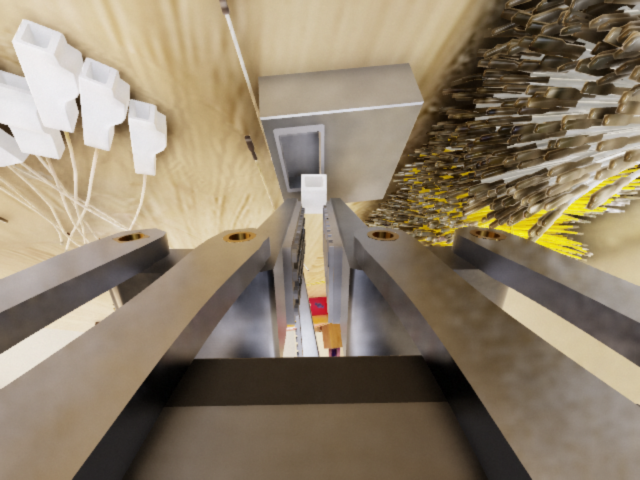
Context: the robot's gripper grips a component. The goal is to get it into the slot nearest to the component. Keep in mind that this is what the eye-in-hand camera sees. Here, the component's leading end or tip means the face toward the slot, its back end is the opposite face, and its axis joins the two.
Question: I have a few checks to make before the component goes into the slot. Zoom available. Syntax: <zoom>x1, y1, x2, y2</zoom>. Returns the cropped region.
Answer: <zoom>240, 120, 400, 280</zoom>
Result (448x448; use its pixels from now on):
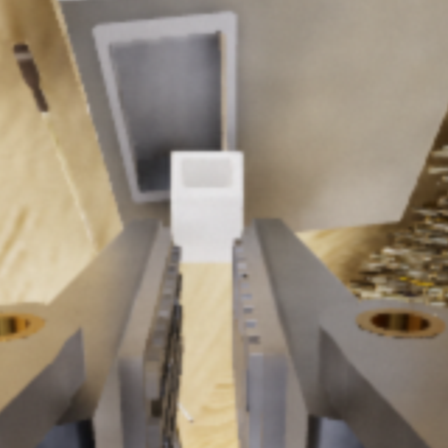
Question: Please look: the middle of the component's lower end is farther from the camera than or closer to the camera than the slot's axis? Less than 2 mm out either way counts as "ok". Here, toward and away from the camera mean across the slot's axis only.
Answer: farther
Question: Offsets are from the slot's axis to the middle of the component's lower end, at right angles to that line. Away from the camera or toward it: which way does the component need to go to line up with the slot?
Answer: toward
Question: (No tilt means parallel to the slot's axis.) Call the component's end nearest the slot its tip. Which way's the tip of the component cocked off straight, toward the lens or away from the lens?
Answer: Toward
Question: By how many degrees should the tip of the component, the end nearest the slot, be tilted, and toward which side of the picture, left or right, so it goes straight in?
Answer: 6° to the left
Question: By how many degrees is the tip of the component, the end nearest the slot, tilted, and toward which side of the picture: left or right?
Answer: 6° to the right
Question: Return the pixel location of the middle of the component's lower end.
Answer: [206, 192]
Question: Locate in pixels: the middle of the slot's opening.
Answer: [176, 123]
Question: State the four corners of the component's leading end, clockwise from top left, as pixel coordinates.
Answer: [170, 149], [242, 150], [234, 226], [178, 226]
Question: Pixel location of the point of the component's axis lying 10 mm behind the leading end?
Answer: [207, 253]
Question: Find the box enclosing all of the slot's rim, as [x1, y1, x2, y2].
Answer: [106, 31, 227, 192]
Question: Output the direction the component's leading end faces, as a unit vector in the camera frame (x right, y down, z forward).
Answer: [-0.01, -0.97, 0.24]
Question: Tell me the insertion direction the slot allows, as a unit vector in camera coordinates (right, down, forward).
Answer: [-0.12, -0.92, 0.38]
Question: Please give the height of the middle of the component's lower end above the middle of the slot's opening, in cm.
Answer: 0.26
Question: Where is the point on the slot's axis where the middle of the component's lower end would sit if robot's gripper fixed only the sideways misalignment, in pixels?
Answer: [178, 139]
